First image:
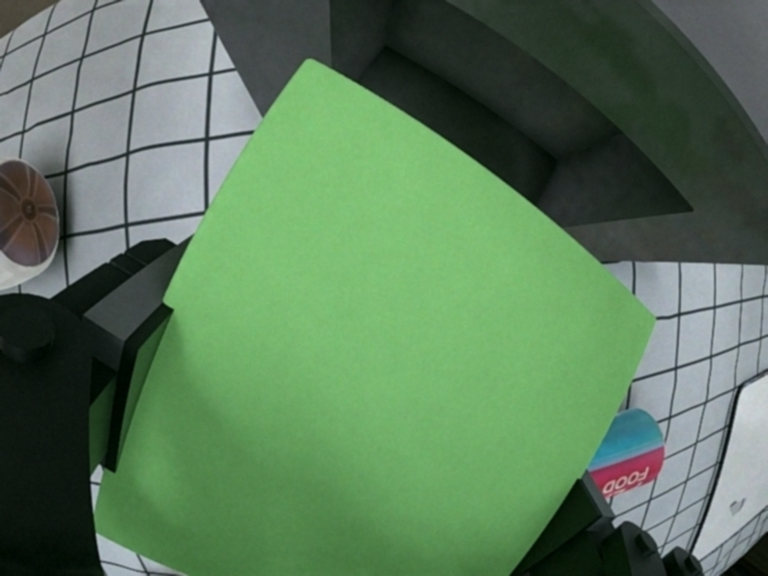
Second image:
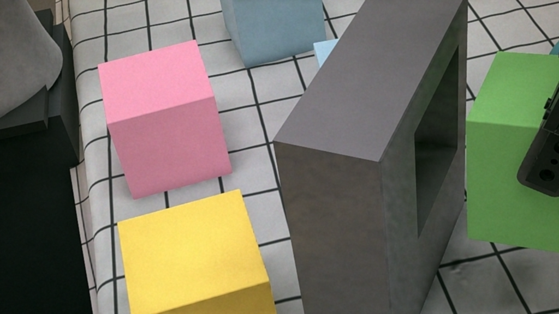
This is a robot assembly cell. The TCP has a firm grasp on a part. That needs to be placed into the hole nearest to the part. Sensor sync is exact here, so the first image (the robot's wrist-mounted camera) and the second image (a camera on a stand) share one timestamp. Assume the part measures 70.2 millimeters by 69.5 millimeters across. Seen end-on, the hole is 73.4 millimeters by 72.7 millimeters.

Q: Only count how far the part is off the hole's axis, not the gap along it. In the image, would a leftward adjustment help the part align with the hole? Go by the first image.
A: Yes
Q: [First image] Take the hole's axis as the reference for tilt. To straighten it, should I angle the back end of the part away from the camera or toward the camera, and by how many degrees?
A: Away from the camera, 3 degrees
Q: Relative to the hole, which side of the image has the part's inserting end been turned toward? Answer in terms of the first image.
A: Left
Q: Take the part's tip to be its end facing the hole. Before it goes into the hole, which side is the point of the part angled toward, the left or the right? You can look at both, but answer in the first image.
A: It's angled toward the left.
